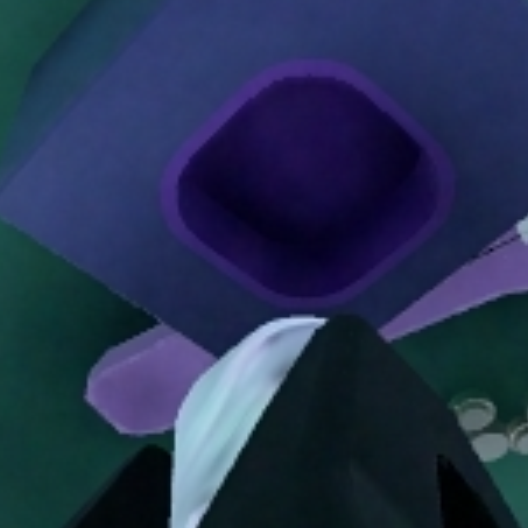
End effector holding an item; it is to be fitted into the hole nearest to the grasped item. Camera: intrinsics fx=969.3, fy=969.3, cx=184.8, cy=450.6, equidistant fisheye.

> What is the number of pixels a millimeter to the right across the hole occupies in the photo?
10.1

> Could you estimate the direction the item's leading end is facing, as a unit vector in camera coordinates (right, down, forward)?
[0.01, -0.73, 0.68]

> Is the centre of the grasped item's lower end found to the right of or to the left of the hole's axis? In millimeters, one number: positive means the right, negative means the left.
-3

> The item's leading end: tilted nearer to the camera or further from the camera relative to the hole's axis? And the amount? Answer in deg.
0°

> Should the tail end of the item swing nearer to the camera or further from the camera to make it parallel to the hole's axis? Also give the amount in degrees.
0°

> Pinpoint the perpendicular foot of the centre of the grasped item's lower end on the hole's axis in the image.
(325, 303)

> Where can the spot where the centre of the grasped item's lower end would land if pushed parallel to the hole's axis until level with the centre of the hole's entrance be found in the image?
(286, 276)

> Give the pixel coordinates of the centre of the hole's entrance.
(309, 194)

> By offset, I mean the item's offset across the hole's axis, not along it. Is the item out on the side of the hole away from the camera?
Yes

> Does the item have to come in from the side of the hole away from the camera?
Yes

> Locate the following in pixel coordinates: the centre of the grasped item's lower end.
(296, 391)
